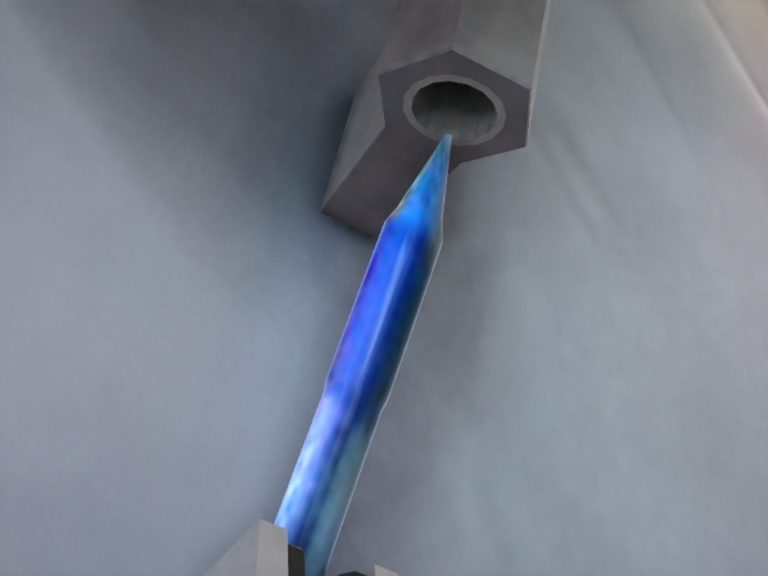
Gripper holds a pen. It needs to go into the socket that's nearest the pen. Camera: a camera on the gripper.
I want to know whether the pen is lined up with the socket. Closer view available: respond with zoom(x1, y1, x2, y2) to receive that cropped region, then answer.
zoom(310, 80, 580, 350)
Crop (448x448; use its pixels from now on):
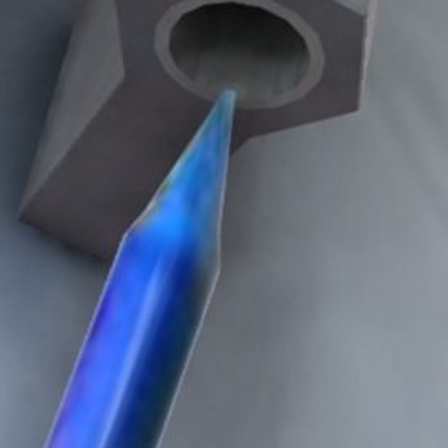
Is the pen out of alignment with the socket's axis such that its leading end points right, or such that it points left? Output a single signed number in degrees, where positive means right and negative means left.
6
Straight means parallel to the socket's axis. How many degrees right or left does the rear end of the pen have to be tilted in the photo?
6° right.
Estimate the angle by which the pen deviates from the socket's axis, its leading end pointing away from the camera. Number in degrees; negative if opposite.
-9
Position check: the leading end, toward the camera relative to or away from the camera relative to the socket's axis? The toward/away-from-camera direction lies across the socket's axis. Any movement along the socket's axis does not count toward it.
away
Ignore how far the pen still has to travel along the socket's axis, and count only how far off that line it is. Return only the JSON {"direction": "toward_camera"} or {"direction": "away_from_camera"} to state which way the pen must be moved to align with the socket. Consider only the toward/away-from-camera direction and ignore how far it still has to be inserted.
{"direction": "toward_camera"}
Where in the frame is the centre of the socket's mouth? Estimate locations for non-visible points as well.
(238, 53)
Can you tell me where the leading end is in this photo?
(229, 92)
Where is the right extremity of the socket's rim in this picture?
(309, 68)
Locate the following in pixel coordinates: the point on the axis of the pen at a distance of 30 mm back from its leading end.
(132, 369)
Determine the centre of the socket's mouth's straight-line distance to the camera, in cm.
14.6 cm
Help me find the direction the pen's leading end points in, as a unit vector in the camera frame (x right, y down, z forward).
[0.32, -0.89, 0.34]
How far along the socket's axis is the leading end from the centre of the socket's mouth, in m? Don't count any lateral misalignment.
0.003 m
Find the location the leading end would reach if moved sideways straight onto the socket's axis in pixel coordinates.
(233, 74)
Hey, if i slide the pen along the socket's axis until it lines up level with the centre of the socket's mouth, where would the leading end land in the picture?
(234, 71)
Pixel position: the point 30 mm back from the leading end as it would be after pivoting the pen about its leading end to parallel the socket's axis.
(169, 358)
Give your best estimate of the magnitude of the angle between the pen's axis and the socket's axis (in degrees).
11 degrees
